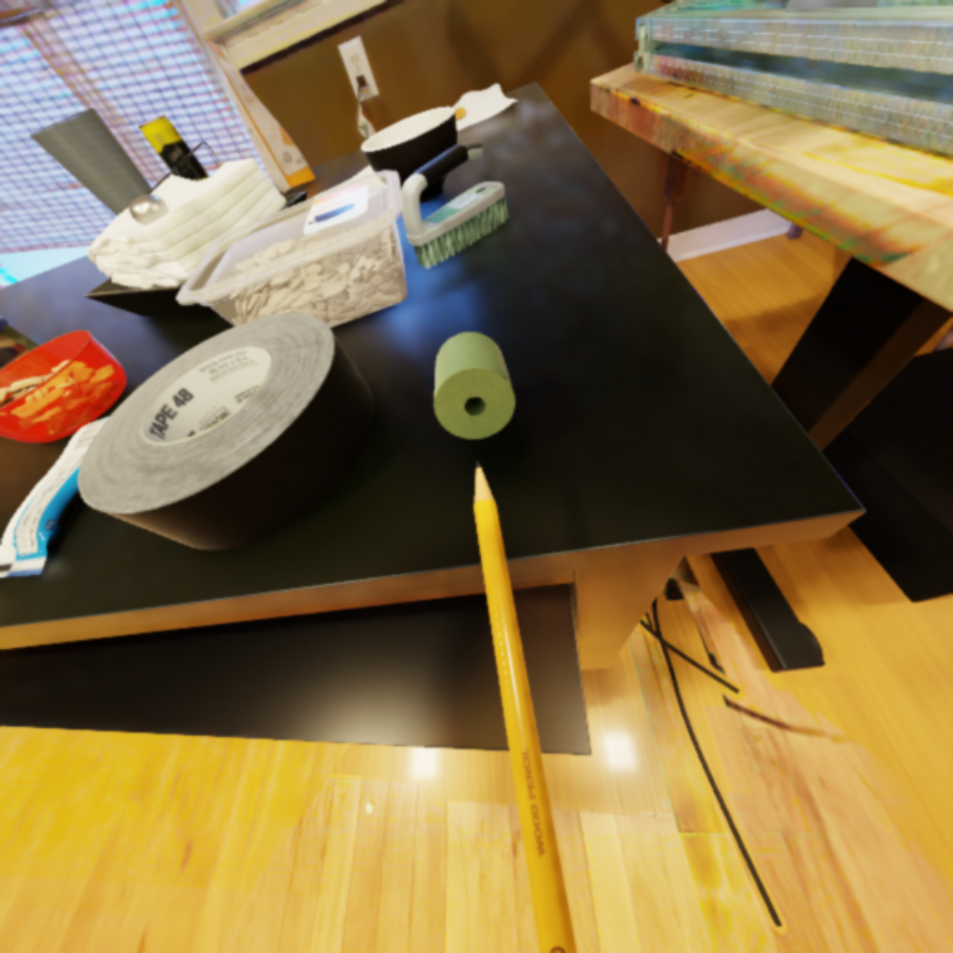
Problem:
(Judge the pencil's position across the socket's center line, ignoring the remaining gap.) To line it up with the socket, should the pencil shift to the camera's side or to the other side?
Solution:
the camera's side
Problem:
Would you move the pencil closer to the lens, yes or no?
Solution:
Yes
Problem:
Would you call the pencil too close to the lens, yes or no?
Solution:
No
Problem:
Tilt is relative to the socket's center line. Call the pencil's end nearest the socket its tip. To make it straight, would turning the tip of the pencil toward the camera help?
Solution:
No
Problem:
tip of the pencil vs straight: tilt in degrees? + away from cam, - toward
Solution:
-20°
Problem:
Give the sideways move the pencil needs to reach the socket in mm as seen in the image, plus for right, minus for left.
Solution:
+1.7 mm
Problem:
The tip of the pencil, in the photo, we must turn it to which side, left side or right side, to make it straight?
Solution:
right
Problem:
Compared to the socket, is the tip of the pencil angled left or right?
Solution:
Left.
